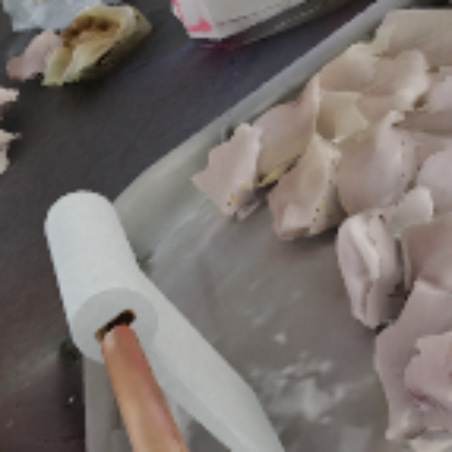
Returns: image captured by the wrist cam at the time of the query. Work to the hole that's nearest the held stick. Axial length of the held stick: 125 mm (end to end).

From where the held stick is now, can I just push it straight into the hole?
Not yet. Shift the held stick 3.4 mm further from the camera. Then slide it straight in.
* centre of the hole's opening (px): (115, 326)
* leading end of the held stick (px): (115, 333)
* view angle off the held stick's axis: 32.2 degrees
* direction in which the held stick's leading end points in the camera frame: [-0.17, -0.25, 0.95]
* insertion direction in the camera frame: [-0.14, -0.25, 0.96]
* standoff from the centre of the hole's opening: 8.1 mm
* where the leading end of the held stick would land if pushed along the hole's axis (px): (108, 312)
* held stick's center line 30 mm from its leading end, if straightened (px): (146, 428)
